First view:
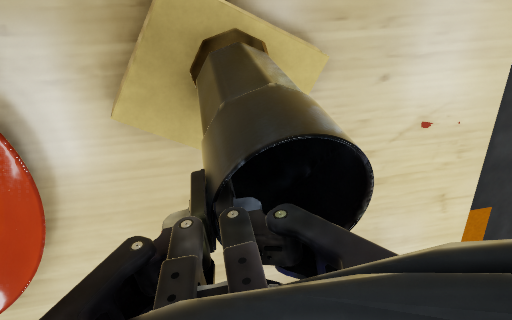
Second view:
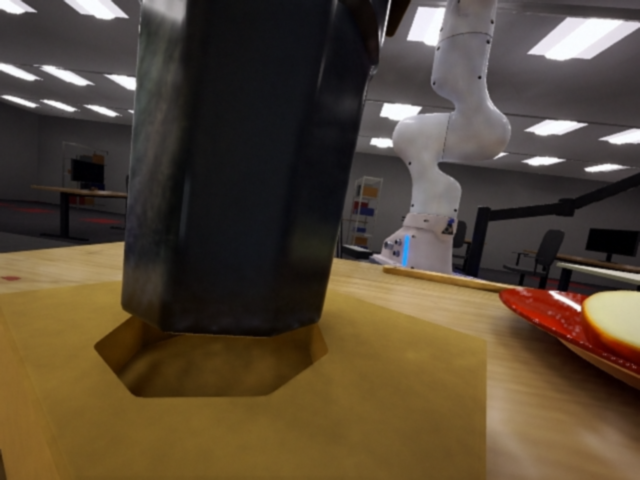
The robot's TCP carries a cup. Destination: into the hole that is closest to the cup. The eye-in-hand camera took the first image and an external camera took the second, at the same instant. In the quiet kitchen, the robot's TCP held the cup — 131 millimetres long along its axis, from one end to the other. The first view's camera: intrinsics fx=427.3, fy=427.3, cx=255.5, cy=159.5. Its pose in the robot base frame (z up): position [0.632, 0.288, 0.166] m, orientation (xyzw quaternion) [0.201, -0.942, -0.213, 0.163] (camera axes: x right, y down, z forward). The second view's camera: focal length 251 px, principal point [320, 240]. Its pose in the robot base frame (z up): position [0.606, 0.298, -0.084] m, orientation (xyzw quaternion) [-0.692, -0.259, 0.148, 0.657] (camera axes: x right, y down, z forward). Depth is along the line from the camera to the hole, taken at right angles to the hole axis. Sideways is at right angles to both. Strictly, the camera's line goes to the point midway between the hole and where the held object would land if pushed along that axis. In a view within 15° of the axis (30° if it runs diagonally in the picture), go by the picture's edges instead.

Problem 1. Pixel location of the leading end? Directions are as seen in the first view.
[235, 79]
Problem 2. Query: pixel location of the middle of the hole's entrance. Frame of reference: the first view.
[232, 72]
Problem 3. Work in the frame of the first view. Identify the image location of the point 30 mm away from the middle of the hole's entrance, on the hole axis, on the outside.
[240, 85]
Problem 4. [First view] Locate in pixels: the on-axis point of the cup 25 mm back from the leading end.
[243, 96]
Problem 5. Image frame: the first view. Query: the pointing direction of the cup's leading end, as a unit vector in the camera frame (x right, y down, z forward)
[-0.24, -0.58, 0.78]
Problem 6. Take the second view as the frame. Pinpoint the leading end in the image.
[232, 308]
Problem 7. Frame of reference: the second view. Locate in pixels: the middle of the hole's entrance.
[229, 328]
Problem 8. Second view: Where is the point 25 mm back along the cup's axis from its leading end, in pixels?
[244, 227]
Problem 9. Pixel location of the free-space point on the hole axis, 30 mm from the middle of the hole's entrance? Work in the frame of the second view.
[239, 226]
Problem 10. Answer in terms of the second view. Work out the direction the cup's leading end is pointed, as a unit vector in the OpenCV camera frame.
[-0.13, 0.99, -0.05]
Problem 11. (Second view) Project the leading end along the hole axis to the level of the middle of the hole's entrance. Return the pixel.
[231, 322]
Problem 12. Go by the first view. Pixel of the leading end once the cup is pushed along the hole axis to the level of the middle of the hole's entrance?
[234, 77]
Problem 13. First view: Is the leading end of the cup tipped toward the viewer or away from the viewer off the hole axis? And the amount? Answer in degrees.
toward, 8°
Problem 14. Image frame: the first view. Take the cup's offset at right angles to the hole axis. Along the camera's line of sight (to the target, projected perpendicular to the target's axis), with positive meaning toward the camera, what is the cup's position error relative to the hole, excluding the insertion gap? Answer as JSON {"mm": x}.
{"mm": -3.9}
